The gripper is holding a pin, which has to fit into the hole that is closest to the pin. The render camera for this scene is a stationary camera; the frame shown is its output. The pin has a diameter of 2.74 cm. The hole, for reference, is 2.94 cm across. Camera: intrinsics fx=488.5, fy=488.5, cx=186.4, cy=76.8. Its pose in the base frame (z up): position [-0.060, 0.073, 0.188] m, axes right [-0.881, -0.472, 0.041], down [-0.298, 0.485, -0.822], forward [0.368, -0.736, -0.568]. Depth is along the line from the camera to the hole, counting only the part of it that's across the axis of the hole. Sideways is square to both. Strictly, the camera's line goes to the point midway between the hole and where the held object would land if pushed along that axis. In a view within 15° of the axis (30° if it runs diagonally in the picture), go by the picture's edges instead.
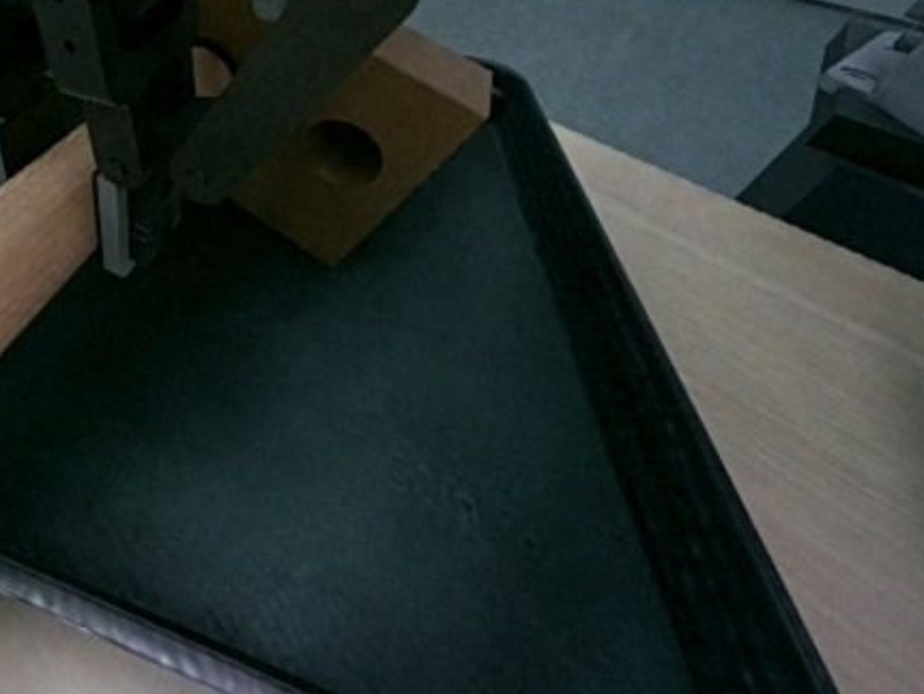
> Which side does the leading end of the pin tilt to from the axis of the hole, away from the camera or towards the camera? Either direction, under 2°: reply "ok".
Away
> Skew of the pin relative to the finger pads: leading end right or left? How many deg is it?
0°
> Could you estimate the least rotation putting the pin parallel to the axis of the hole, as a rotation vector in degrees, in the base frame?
[-5, 0, -1]
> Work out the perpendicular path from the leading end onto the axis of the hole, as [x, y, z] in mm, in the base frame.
[-0.2, 0.0, 2.9]
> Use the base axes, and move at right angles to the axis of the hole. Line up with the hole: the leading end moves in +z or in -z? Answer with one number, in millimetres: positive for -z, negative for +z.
-3
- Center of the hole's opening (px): x=204, y=70
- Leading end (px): x=201, y=78
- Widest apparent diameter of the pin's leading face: 70 px
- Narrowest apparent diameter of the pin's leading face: 56 px
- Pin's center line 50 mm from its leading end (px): x=129, y=144
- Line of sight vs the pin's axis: 37°
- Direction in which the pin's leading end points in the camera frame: [0.47, -0.41, 0.78]
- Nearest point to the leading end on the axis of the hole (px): x=202, y=72
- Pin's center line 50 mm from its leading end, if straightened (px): x=127, y=154
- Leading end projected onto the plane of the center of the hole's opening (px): x=203, y=76
